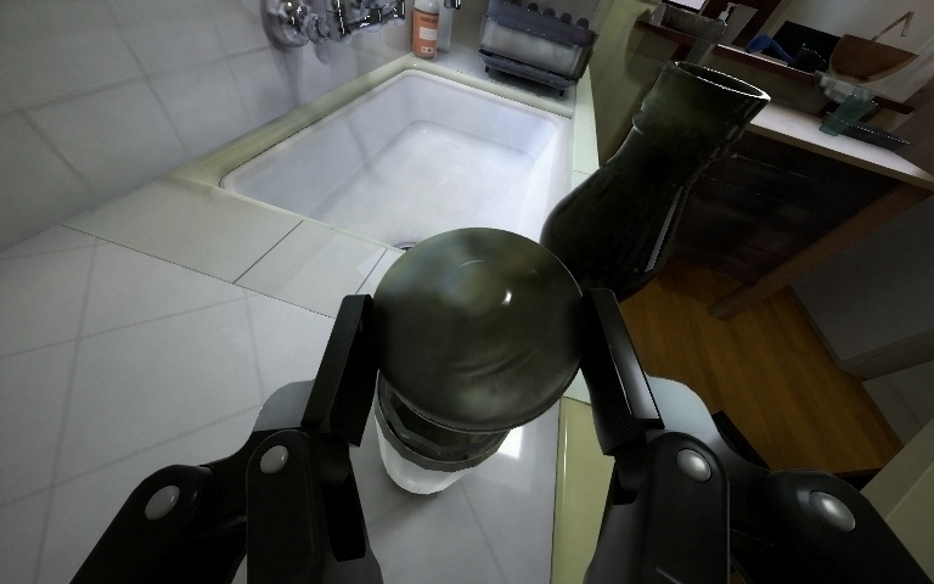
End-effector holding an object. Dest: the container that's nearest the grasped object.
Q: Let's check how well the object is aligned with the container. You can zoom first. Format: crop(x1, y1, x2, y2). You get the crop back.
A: crop(300, 190, 680, 570)
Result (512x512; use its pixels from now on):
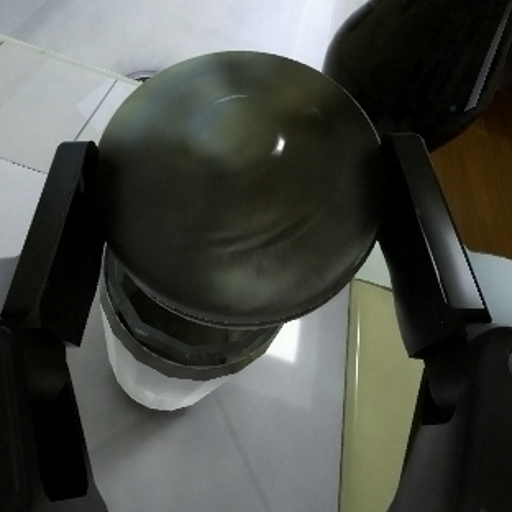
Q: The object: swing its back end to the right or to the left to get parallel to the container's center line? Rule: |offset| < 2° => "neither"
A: right
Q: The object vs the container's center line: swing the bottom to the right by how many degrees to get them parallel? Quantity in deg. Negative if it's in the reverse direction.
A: -10.7
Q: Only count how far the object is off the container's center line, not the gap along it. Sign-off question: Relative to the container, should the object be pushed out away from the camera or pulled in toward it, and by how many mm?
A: In toward the camera, 3 mm
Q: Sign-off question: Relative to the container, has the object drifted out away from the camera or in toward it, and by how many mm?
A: Out away from the camera, 3 mm
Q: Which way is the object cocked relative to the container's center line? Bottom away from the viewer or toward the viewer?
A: away
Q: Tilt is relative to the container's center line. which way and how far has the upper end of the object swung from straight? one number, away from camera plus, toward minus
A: -10.5°
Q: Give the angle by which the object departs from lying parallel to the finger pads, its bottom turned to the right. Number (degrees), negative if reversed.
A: -0.4
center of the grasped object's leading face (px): [238, 181]
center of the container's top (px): [207, 246]
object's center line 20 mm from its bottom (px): [236, 138]
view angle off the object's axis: 26.3°
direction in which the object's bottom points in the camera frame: [0.05, 0.54, 0.84]
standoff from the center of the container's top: 35 mm
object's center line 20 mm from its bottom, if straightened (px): [258, 131]
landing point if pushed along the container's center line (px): [214, 238]
